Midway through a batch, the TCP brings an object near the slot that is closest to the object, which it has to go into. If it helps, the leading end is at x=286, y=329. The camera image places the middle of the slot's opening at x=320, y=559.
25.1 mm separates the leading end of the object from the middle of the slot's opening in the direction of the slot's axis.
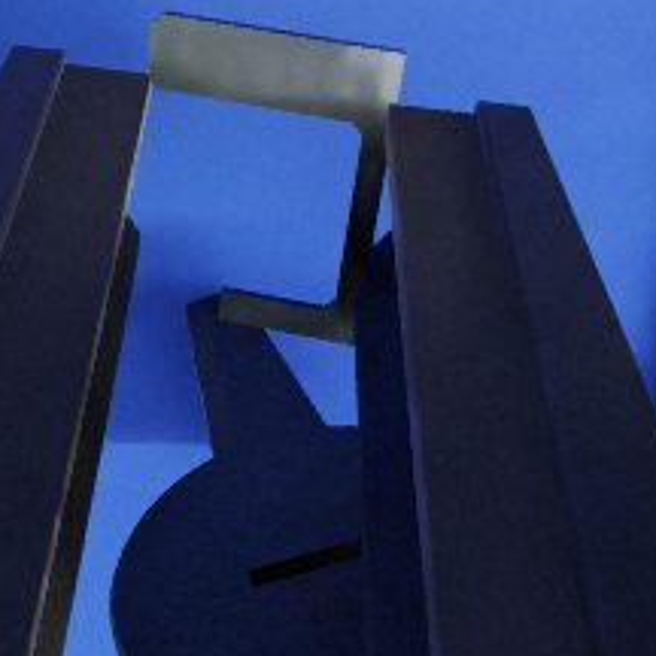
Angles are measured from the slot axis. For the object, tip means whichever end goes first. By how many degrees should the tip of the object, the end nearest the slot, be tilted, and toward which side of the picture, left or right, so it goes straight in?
14.8° to the right
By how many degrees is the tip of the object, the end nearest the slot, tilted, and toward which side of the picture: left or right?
14.8° to the left
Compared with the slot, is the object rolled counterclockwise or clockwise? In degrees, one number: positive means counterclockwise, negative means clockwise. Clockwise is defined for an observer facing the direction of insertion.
-22.9
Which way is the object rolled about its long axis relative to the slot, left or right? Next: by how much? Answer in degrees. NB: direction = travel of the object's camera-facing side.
Left, 22.9 degrees
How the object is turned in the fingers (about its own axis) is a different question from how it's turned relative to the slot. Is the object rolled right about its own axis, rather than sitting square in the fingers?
No
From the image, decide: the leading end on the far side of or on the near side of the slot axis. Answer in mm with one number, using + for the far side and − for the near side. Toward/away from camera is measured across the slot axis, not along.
1.6
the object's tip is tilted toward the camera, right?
no
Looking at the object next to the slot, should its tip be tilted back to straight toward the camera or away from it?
Its tip should be tilted back toward the camera.
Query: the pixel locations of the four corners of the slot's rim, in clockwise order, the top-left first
x=247, y=570, x=384, y=531, x=393, y=547, x=252, y=588
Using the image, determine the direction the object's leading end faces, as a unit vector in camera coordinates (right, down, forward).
[-0.11, 0.94, 0.33]
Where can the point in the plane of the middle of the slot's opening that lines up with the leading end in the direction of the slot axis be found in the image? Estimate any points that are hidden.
x=320, y=547
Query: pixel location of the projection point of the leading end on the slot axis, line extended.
x=286, y=339
